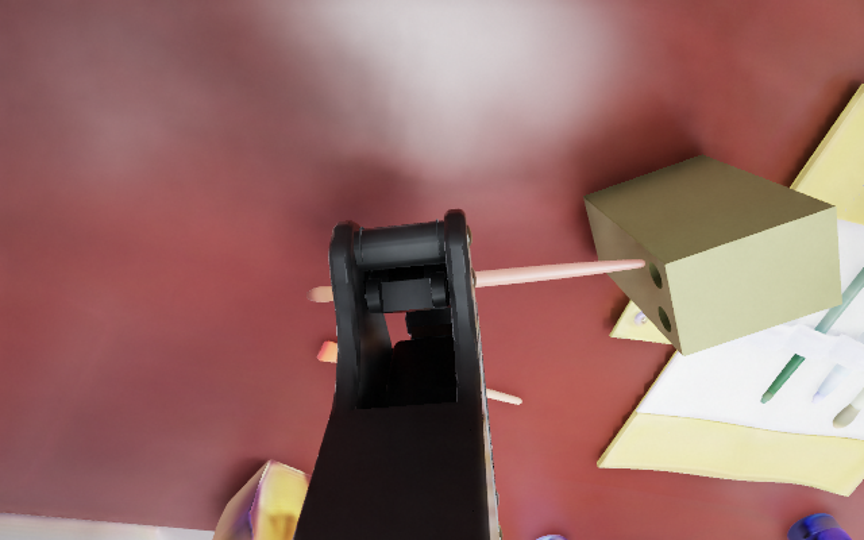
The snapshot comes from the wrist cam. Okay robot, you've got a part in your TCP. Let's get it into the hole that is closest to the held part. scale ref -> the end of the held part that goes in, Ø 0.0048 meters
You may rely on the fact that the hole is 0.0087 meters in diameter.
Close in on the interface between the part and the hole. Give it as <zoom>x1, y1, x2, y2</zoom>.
<zoom>540, 190, 680, 330</zoom>
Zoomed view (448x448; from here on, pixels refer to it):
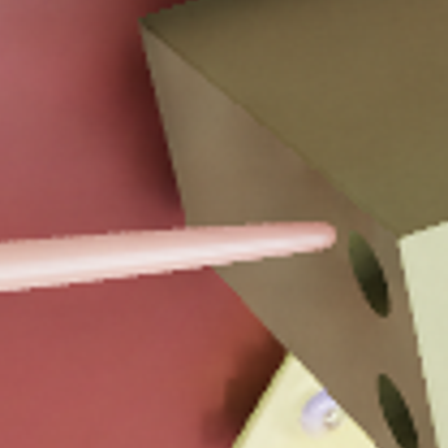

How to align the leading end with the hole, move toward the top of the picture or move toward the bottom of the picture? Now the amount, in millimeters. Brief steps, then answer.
Leading end at [332, 234], hole at [368, 274]
Gap along the axis ≈ 1.4 mm
Pushed straight in, it lands at [346, 229]
Its miss has a component of 50.0 px toward the top of the picture
Scale that way ≈ 10.47 px/mm
Offset = 50.0 / 10.47 = 4.8 mm
So: 4.8 mm down

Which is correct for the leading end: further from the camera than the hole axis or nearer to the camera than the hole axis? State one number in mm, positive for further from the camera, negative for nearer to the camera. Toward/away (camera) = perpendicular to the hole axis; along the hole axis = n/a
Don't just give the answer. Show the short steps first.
Leading end at [332, 234], hole at [368, 274]
Gap along the axis ≈ 1.4 mm
Pushed straight in, it lands at [346, 229]
Its miss has a component of 4.9 px further from the camera
Scale that way ≈ 3.11 px/mm
Offset = 4.9 / 3.11 = 1.6 mm
So: 1.6

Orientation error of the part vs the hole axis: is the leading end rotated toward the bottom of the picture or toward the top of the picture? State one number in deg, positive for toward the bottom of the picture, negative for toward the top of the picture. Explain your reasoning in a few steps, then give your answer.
Leading end at [332, 234]
30 mm back along its center line: [22, 265]
If it were straight, that would be at [39, 335]
The difference has a component of 71.8 px toward the top of the picture
At about 10.23 px/mm, that's 71.8 / 10.23 = 7.0 mm
Its rear end leans asin(7.0 / 30) = 13° that way, so its leading end points toward the bottom of the picture
So: 13

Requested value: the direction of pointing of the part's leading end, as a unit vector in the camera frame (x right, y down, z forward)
[0.99, -0.10, -0.09]

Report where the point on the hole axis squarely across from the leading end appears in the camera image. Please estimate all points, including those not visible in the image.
[354, 279]
